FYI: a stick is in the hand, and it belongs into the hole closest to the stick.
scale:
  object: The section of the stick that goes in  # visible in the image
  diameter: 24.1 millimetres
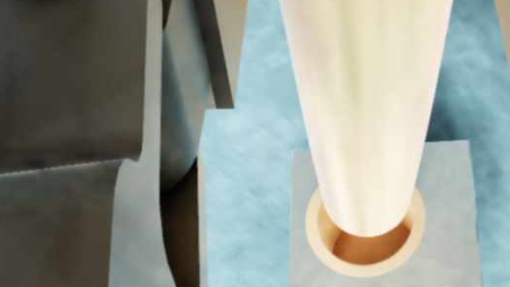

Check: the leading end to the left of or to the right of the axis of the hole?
Right

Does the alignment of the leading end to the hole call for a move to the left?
Yes

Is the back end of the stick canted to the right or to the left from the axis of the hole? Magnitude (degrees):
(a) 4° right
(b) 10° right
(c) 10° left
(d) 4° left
a

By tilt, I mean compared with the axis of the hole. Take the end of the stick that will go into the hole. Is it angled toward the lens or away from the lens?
Away from the lens

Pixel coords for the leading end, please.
[366, 193]

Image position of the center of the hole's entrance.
[364, 218]

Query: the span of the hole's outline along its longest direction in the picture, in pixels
97

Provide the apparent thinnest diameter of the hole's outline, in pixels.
90

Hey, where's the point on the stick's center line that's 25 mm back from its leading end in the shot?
[366, 165]

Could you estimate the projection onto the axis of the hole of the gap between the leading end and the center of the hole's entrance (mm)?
15.5

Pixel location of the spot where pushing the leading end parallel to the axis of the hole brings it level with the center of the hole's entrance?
[372, 216]

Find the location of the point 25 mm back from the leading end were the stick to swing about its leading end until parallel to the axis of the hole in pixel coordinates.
[356, 151]

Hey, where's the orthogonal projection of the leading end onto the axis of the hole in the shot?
[358, 195]
